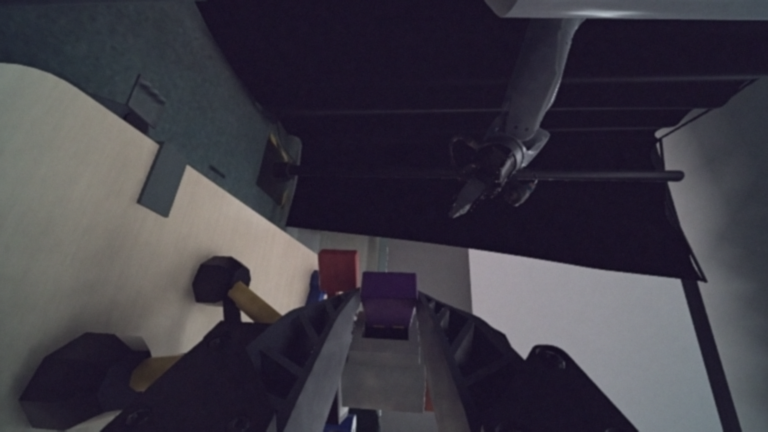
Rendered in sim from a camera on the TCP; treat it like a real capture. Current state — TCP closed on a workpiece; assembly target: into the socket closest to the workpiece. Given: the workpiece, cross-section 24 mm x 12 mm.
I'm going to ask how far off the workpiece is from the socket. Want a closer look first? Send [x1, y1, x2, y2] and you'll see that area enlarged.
[320, 180, 490, 350]
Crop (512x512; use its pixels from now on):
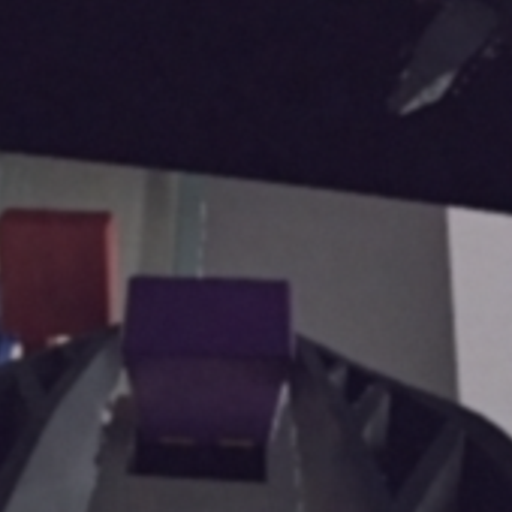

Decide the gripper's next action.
Swing the workpiece's back end 37° away from the camera, pivoting on its leading end. Shift the workpiece 2 mm left and 5 mm towards the camera. Then guide it straight in.

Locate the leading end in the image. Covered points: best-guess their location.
(207, 412)

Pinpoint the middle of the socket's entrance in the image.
(198, 453)

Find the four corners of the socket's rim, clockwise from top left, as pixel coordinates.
(135, 425), (266, 432), (267, 484), (124, 475)

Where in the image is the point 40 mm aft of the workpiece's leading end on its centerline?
(208, 337)

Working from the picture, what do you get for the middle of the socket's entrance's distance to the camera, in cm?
15.7 cm

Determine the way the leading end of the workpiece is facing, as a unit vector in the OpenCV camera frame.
[0.02, 0.59, 0.80]

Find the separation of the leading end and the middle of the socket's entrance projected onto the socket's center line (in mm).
5 mm

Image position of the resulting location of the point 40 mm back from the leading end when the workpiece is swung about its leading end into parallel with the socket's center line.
(210, 218)

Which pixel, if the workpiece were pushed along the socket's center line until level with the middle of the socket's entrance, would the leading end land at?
(207, 433)

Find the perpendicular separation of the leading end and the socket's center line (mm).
6 mm

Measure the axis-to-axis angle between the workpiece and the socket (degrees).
37°
